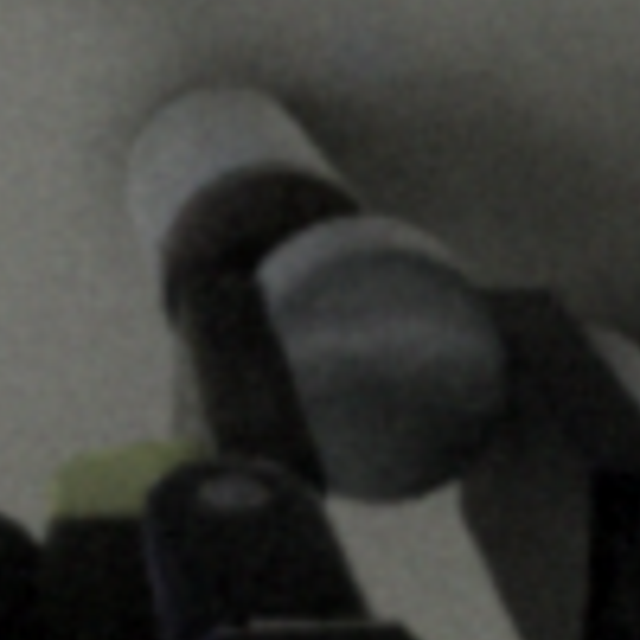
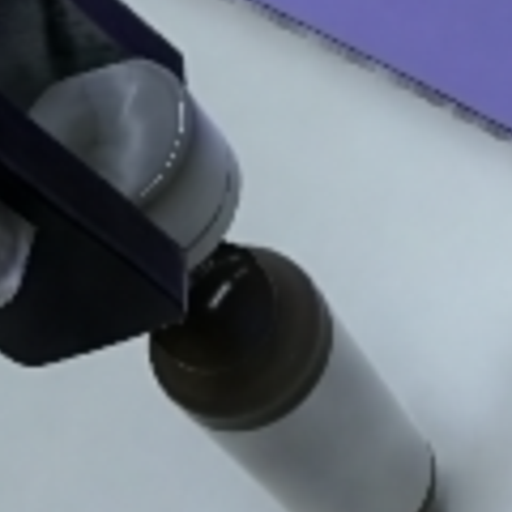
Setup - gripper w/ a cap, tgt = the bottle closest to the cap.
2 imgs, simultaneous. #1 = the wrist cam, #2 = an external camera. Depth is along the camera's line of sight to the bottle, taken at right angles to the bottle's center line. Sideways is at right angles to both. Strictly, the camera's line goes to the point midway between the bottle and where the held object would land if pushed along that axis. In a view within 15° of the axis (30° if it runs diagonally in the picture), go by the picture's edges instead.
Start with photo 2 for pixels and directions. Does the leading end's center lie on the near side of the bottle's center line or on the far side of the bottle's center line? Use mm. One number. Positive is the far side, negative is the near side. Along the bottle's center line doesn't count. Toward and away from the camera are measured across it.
-4

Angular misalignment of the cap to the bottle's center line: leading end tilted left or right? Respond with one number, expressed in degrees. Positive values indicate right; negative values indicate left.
-0.5

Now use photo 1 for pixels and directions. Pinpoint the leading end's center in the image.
(357, 336)

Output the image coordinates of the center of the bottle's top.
(292, 309)

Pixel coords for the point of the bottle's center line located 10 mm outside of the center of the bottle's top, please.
(308, 338)

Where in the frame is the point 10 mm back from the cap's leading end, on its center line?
(379, 369)

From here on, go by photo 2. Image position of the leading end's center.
(151, 201)

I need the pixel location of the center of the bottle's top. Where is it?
(203, 298)

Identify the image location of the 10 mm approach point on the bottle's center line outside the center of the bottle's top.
(171, 261)

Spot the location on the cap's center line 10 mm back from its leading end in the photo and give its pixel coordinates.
(112, 155)

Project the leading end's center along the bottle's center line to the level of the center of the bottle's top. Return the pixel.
(239, 302)

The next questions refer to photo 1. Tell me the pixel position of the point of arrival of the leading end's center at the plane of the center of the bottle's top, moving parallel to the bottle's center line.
(310, 263)

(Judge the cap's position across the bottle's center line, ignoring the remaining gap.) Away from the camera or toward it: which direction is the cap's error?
Toward the camera.

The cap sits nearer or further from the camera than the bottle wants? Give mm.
Nearer, 3 mm.
